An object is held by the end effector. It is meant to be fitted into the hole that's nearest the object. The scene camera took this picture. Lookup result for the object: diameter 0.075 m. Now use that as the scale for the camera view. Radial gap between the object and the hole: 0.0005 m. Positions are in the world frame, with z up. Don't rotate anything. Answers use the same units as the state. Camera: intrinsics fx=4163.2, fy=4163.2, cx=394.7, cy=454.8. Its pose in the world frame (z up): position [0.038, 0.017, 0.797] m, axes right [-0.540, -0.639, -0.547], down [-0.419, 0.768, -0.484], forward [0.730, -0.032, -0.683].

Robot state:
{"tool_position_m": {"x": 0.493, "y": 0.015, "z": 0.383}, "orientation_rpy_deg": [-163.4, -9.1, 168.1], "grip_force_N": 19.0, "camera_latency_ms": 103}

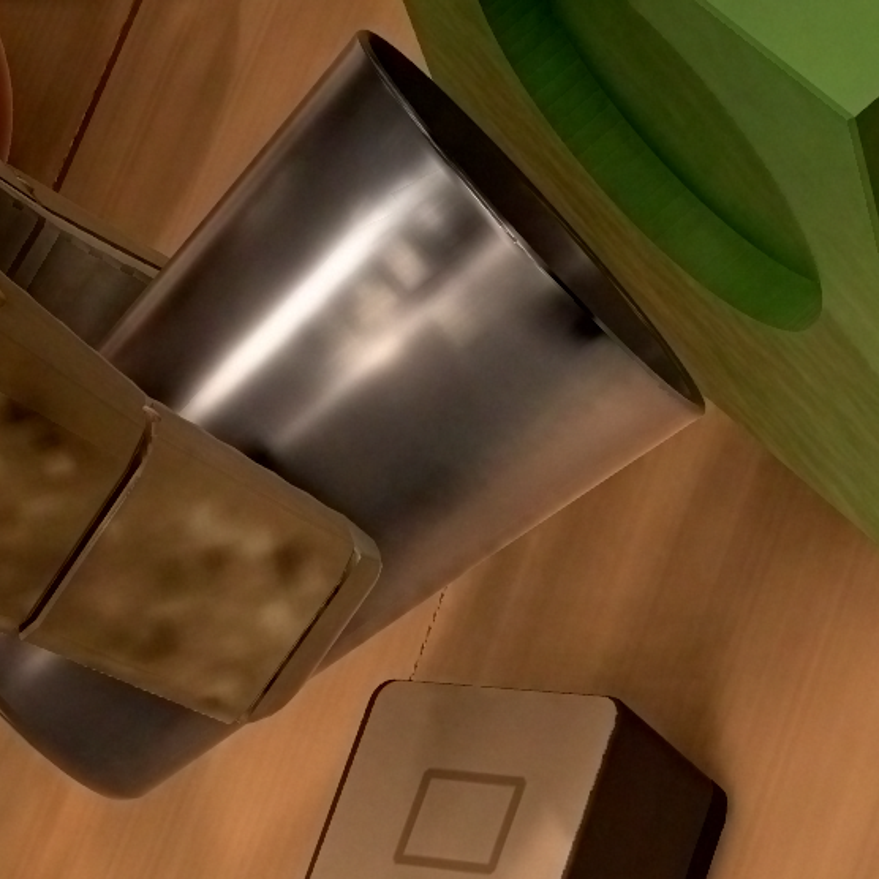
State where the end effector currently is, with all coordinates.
{"x": 0.493, "y": 0.015, "z": 0.383}
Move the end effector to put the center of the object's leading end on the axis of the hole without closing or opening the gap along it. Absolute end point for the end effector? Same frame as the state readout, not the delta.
{"x": 0.492, "y": 0.015, "z": 0.383}
